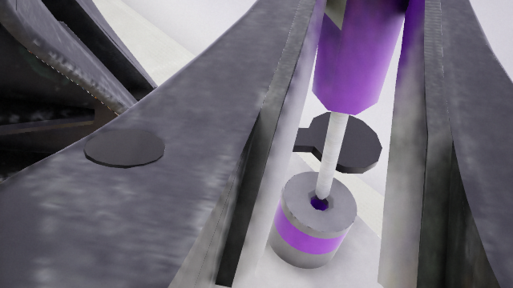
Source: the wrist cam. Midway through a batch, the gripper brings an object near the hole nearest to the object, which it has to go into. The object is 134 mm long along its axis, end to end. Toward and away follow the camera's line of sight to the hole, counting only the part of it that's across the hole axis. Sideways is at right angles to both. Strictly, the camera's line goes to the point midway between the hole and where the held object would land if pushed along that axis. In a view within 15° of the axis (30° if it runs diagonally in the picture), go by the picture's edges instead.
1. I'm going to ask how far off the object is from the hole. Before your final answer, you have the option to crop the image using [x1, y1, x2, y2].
[280, 120, 380, 220]
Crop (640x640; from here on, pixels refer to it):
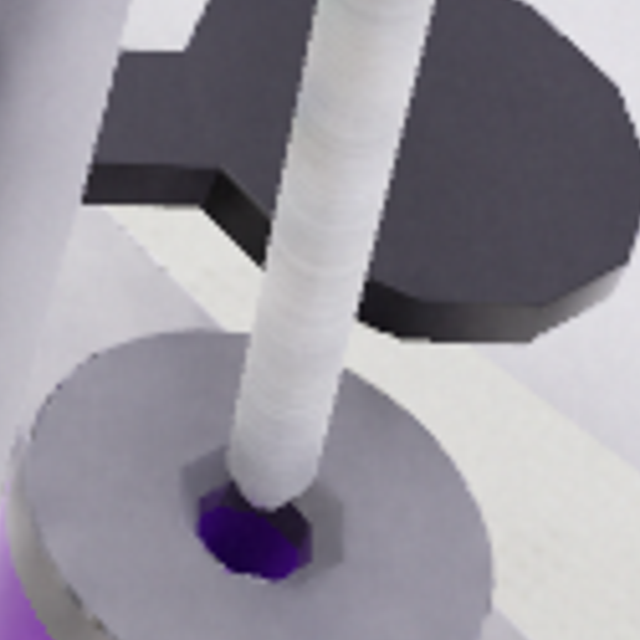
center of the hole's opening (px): (262, 514)
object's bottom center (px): (265, 488)
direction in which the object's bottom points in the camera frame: [0.00, 0.48, 0.88]
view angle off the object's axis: 24°
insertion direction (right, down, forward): [-0.23, 0.68, 0.70]
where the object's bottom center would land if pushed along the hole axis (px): (253, 513)

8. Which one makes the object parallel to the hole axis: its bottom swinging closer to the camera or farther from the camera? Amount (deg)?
closer, 20°

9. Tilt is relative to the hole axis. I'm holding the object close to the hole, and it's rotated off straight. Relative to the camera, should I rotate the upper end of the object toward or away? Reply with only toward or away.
away

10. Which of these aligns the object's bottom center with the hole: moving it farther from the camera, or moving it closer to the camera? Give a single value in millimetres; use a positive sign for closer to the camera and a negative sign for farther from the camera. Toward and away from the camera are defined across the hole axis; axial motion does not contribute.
-0.2

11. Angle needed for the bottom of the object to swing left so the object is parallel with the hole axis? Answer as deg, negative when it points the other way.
+6

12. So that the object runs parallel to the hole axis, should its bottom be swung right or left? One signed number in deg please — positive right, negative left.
-6
